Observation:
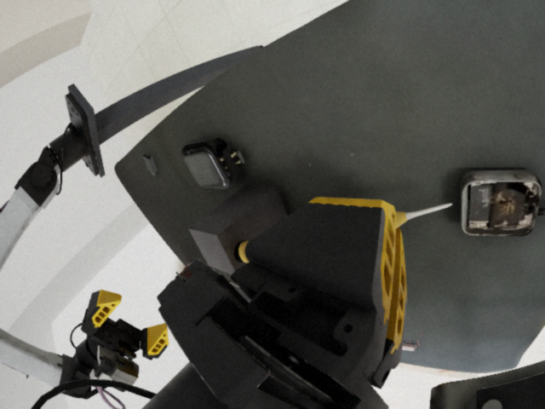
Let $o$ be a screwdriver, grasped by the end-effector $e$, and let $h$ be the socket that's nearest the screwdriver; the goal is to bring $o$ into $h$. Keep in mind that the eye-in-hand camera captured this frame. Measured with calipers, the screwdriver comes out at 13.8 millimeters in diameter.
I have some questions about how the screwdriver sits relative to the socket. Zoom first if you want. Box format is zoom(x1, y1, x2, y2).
zoom(200, 200, 300, 300)
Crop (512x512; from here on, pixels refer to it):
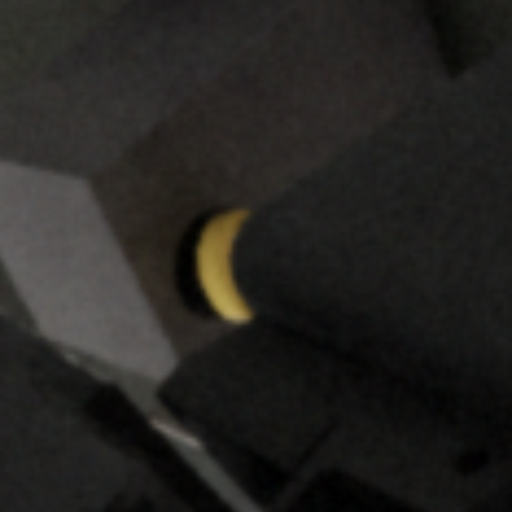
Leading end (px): (227, 268)
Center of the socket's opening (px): (218, 262)
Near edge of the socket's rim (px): (176, 251)
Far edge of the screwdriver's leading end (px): (261, 278)
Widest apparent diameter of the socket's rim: 114 px
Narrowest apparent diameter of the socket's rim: 81 px
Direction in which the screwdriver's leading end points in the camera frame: [-0.83, 0.25, 0.49]
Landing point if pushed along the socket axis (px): (202, 262)
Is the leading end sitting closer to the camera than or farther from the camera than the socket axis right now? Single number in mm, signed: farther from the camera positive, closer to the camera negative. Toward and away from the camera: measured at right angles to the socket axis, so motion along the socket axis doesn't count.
-2.7
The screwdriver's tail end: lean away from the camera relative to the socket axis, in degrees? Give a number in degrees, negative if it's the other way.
4
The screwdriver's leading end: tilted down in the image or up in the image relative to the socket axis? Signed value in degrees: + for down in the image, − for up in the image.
19
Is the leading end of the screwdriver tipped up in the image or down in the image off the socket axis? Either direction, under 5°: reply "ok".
Down
